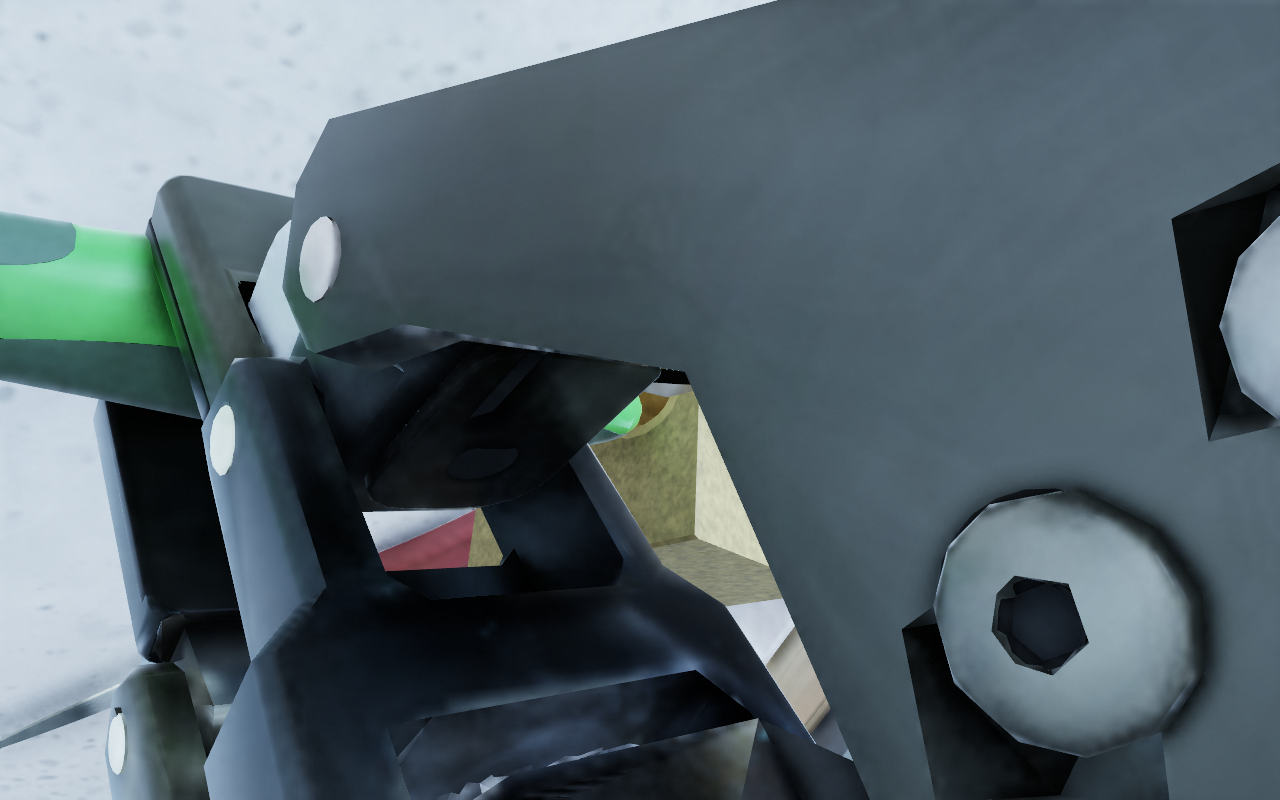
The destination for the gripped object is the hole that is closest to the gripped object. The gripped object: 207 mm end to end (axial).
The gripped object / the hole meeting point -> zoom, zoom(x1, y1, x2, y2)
zoom(480, 320, 740, 580)
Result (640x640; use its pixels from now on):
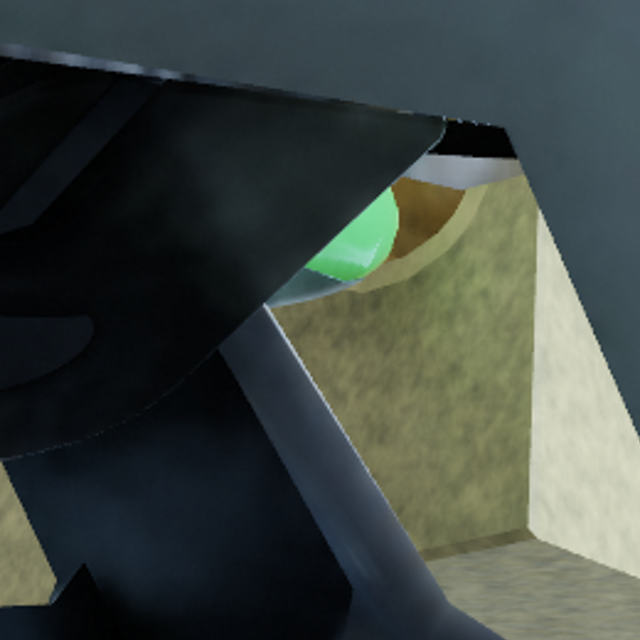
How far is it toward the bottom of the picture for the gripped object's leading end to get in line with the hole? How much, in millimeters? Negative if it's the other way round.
-4.5
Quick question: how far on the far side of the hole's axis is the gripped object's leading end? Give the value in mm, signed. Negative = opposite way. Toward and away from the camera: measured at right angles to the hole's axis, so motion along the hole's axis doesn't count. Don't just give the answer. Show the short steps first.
Leading end at (381, 225), hole at (397, 155)
Gap along the axis ≈ 3.2 mm
Pushed straight in, it lands at (415, 241)
Its miss has a component of 55.3 px nearer to the camera
Scale that way ≈ 9.75 px/mm
Offset = 55.3 / 9.75 = 5.7 mm
Final answer: -5.7
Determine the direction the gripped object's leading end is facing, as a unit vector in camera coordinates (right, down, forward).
[0.74, 0.14, 0.66]
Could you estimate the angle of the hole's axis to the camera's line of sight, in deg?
51
